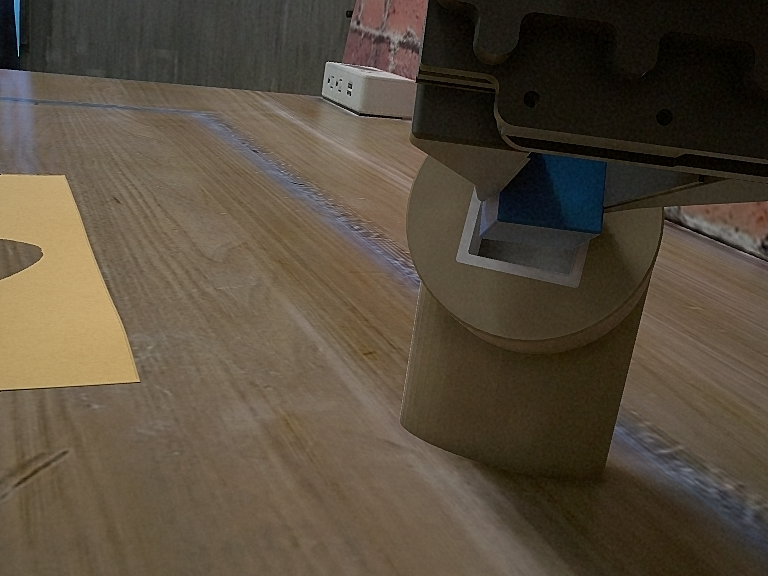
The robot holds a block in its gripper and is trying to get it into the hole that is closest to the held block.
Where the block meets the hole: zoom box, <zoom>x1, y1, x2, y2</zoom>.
<zoom>410, 110, 630, 330</zoom>
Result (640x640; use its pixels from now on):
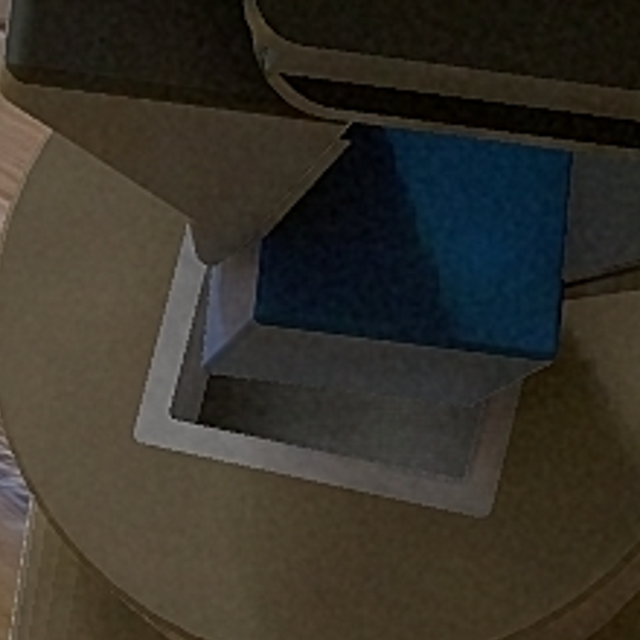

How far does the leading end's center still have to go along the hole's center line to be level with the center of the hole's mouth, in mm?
5 mm

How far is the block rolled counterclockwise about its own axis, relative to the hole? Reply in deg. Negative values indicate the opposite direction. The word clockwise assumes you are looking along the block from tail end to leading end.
8

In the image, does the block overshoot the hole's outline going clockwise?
No.

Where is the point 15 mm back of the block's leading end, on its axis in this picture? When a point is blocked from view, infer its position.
(391, 218)

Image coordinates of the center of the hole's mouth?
(350, 305)

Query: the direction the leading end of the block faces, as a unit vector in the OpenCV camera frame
[-0.07, 0.11, 0.99]

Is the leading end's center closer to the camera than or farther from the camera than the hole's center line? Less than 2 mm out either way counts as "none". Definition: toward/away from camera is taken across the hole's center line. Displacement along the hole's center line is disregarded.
farther

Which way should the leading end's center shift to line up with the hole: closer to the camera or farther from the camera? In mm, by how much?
3 mm closer

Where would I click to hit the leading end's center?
(350, 255)

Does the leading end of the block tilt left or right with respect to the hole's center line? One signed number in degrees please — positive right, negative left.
-16

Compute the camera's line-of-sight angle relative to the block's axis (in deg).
18

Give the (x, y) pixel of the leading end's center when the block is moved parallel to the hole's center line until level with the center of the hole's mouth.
(353, 269)

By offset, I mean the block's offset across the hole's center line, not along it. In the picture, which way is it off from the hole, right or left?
right

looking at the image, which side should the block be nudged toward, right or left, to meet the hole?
left

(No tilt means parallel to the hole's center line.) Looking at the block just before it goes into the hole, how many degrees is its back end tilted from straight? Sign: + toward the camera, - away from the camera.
+8°

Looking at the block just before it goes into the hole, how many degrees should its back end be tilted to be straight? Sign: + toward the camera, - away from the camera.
-8°
